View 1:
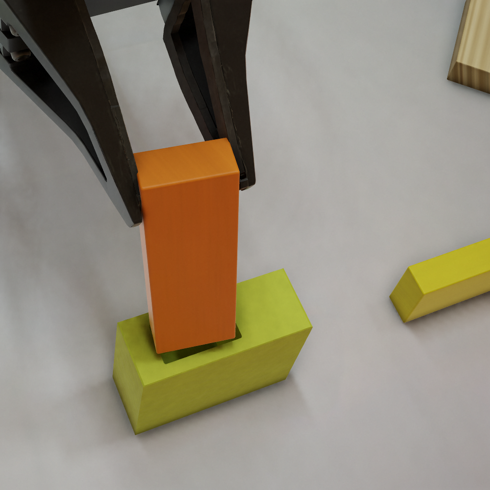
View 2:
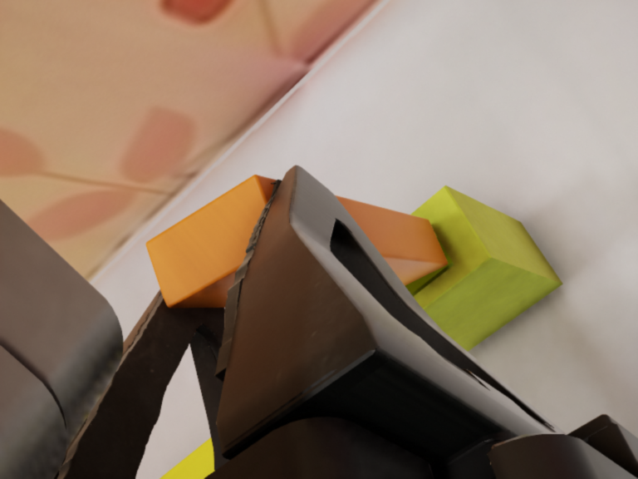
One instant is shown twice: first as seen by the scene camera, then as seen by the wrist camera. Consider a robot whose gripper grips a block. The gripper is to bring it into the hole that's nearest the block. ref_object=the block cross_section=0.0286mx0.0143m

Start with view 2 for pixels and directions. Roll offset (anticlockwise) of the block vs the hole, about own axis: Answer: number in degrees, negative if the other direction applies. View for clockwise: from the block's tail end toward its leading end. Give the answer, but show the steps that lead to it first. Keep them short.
Across its leading end, its midline runs from (386, 240) to (405, 285)
Matched to the hole, that would run from (383, 243) to (409, 283)
So it's rolled about 10° clockwise
=> -10

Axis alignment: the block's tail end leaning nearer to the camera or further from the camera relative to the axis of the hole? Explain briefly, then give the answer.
If it were straight, the block would be seen about 33° from end-on
It's seen about 23° from end-on
Its tail end leans 33 - 23 = 10° nearer to the camera, so its leading end points further from the camera
=> nearer

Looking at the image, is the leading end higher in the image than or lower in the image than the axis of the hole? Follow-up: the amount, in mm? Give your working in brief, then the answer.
Leading end at (396, 263), hole at (400, 273)
Gap along the axis ≈ 5.0 mm
Pushed straight in, it lands at (405, 265)
Its miss has a component of 8.3 px toward the top of the picture
Scale that way ≈ 3.42 px/mm
Offset = 8.3 / 3.42 = 2.4 mm
=> higher, 2.4 mm

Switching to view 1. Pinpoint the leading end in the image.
(192, 330)

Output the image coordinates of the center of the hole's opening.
(195, 331)

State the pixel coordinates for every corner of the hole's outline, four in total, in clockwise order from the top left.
(148, 324), (225, 299), (242, 337), (164, 364)

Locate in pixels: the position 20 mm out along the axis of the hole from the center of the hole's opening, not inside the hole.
(201, 307)

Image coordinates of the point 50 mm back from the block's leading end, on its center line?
(188, 245)

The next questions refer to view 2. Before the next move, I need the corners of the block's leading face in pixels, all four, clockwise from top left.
(346, 262), (428, 218), (449, 264), (364, 306)

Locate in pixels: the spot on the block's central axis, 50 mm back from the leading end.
(311, 253)

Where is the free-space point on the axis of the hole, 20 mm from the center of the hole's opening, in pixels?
(362, 262)

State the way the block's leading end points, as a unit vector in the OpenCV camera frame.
[0.48, 0.07, 0.88]

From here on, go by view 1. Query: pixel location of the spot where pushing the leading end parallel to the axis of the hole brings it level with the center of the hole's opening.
(190, 335)

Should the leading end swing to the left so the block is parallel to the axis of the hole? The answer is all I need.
yes

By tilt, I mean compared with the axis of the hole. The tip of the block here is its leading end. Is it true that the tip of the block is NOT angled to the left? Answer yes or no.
yes

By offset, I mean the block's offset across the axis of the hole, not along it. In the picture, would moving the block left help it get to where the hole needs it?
No

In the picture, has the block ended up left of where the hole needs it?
Yes
